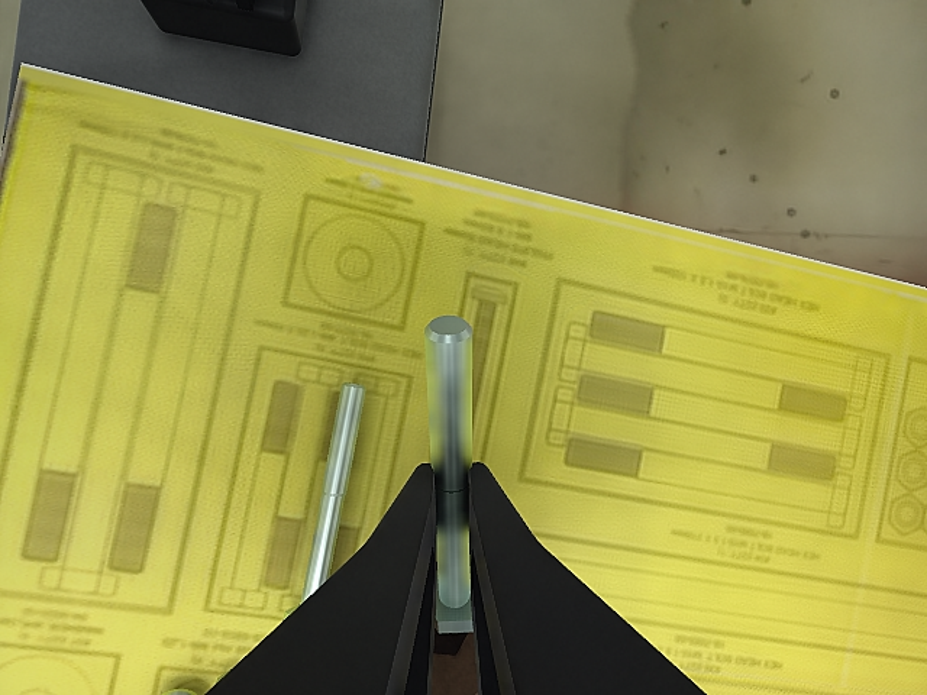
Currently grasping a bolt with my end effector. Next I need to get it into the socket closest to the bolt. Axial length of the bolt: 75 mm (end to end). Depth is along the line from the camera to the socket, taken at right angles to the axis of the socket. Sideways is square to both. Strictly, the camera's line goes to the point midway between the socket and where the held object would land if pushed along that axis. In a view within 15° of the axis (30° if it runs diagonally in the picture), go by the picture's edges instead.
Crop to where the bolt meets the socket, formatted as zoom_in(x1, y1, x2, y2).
zoom_in(310, 395, 610, 695)
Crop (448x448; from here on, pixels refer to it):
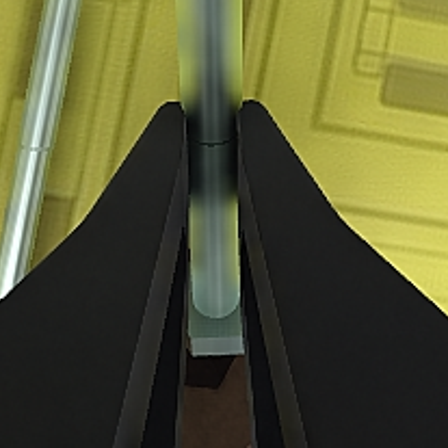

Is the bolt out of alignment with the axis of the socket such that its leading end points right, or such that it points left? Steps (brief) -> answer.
Leading end at (216, 317)
50 mm back along its center line: (210, 74)
If it were straight, that would be at (318, 85)
The difference has a component of 102.4 px left
At about 8.29 px/mm, that's 102.4 / 8.29 = 12.4 mm
Its tail end leans asin(12.4 / 50) = 14° that way, so its leading end points right
So: right

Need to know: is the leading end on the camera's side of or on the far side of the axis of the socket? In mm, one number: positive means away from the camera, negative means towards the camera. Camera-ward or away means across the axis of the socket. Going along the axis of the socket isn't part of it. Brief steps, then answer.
Leading end at (216, 317), socket at (192, 342)
Gap along the axis ≈ 10.7 mm
Pushed straight in, it lands at (199, 355)
Its miss has a component of 7.7 px towards the camera
Scale that way ≈ 5.78 px/mm
Offset = 7.7 / 5.78 = 1.3 mm
So: -1.3

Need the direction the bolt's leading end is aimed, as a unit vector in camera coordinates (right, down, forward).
[0.01, 0.83, 0.55]
